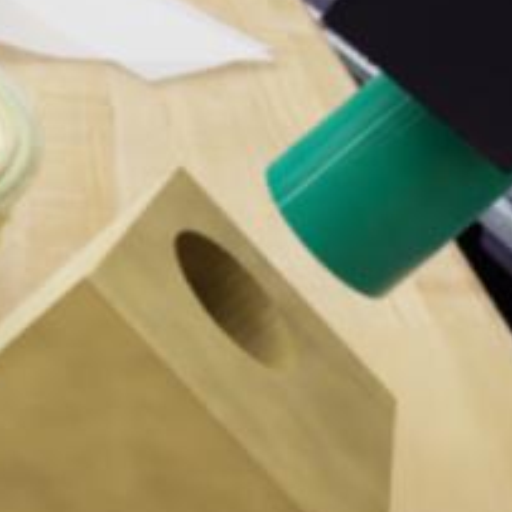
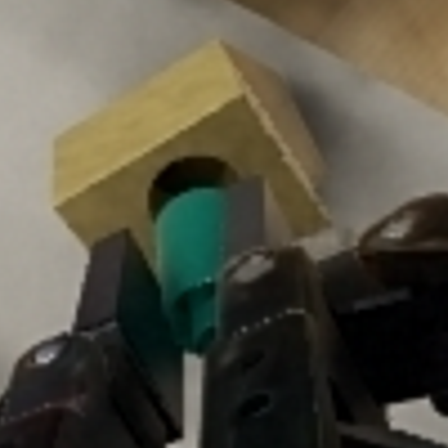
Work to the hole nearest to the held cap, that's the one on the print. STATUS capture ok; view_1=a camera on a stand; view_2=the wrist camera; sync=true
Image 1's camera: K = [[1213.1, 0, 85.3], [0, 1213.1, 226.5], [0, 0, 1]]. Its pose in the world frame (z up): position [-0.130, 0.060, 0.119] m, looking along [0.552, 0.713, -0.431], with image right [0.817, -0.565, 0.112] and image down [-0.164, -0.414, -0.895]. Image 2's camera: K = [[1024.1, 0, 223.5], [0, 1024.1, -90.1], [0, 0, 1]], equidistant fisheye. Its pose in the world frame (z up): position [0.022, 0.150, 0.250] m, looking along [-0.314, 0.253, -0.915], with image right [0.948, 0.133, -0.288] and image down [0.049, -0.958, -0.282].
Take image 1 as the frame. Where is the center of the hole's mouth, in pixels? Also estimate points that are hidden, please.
(236, 299)
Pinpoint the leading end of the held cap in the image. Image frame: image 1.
(327, 229)
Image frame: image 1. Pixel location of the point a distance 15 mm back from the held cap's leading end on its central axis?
(435, 138)
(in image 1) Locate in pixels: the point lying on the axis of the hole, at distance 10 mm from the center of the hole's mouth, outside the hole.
(303, 244)
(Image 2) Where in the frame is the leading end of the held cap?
(205, 232)
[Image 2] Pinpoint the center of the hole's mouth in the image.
(196, 199)
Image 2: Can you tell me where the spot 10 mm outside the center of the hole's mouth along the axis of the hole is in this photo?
(202, 222)
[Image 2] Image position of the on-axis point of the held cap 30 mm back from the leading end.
(216, 320)
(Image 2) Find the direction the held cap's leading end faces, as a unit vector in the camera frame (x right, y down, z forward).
[-0.08, -0.19, 0.98]
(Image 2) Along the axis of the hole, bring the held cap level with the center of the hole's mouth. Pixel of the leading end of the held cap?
(196, 201)
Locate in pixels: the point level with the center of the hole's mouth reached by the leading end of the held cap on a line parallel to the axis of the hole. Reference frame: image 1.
(238, 302)
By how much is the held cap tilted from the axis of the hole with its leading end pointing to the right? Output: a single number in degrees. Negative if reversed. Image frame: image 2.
4
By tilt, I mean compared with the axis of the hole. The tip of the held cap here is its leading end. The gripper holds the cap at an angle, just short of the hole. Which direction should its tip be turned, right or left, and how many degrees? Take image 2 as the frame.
Left, 4 degrees
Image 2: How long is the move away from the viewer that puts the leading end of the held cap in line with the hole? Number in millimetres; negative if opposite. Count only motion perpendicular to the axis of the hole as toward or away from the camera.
0
